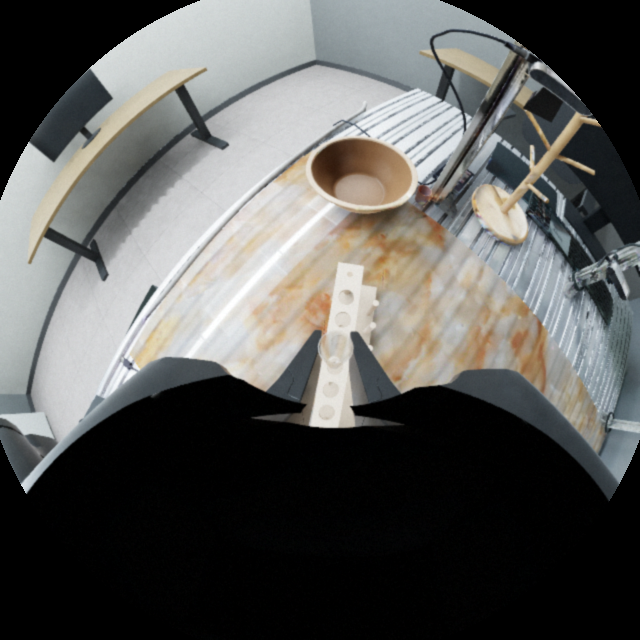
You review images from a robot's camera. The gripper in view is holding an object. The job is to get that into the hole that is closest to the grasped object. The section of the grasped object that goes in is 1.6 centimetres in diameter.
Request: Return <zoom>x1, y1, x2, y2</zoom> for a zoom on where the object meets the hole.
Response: <zoom>280, 320, 380, 420</zoom>
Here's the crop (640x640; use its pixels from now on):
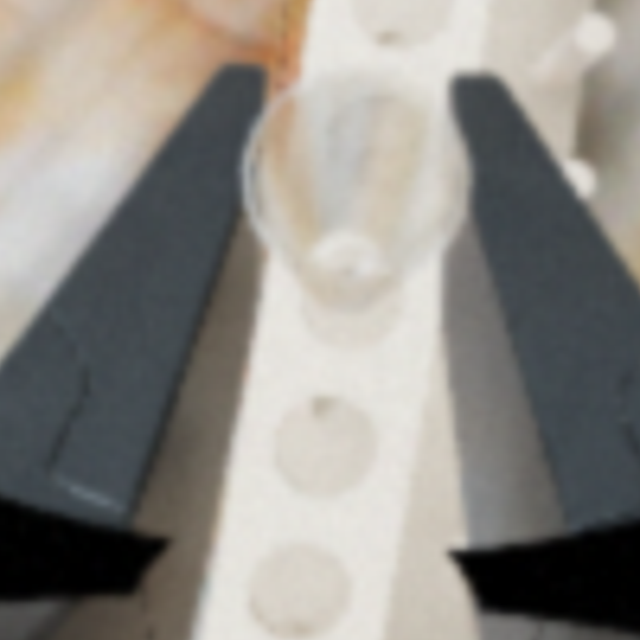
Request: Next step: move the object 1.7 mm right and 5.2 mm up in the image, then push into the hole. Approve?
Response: No. That move goes the wrong way. Swing the object's back end 3.2 deg down in the image, pivoting on its leading end. Shift the object 1.7 mm right and 5.2 mm down in the image. Then push it straight in.
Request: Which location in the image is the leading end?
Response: (344, 271)
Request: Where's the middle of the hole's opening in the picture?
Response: (353, 299)
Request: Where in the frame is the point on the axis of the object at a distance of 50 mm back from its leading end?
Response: (346, 259)
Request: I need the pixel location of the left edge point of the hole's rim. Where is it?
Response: (301, 299)
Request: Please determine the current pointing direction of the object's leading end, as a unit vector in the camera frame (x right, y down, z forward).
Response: [0.05, 0.22, 0.97]
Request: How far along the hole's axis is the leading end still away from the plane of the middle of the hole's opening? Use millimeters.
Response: Can't tell exactly from nearly end-on: probably 0 to 11 mm. A look from the side would settle it.
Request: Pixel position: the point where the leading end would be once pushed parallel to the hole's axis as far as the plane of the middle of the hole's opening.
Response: (344, 271)
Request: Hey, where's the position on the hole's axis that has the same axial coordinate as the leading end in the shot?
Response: (353, 299)
